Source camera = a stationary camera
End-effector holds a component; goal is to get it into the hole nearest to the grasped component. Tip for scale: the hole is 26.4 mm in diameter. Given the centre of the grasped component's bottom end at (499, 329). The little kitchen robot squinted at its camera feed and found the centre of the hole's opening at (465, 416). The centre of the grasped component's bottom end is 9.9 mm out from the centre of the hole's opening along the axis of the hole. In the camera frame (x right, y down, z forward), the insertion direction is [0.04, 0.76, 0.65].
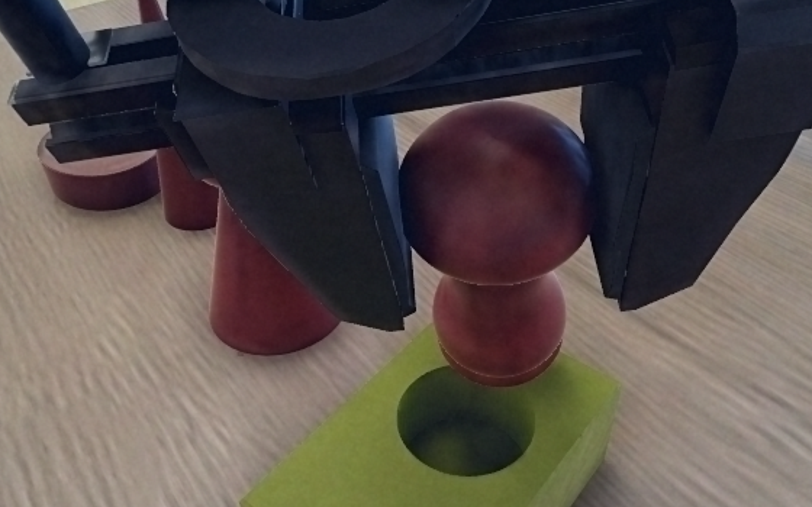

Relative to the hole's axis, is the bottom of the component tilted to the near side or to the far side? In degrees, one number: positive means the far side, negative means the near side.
20

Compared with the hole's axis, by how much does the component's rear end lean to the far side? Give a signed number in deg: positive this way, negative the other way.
-20

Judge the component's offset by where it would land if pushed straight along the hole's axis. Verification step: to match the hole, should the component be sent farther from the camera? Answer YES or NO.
NO

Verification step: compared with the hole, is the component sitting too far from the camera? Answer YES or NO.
YES

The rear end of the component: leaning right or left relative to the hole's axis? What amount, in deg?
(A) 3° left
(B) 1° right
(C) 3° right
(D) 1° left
A

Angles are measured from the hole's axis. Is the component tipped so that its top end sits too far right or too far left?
left

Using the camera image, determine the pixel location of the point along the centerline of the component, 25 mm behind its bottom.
(497, 266)

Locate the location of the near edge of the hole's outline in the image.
(461, 476)

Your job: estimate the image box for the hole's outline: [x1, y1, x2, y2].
[396, 364, 535, 476]

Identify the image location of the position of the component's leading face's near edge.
(498, 389)

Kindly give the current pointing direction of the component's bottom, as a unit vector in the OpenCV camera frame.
[0.13, 0.50, 0.85]

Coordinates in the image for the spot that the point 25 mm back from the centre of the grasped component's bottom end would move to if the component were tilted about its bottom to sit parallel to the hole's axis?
(506, 228)

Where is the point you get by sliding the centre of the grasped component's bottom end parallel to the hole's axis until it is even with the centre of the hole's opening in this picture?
(497, 363)
